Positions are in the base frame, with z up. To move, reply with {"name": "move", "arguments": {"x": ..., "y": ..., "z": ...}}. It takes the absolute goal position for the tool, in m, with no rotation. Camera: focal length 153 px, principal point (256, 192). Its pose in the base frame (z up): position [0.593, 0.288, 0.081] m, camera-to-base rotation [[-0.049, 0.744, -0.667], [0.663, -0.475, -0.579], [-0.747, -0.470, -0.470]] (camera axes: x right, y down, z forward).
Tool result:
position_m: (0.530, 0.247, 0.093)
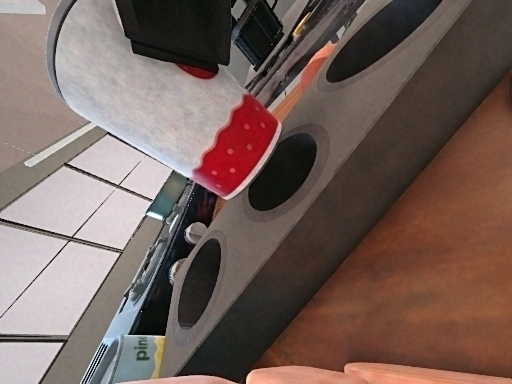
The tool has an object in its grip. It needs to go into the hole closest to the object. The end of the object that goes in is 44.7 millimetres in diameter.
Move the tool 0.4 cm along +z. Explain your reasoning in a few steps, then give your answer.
Now at (0.530, 0.247, 0.093)
Move by (0.000, 0.000, 0.004)
x: 0.530 + 0.000 = 0.530
y: 0.247 + 0.000 = 0.247
z: 0.093 + 0.004 = 0.097
Answer: {"name": "move", "arguments": {"x": 0.530, "y": 0.247, "z": 0.097}}
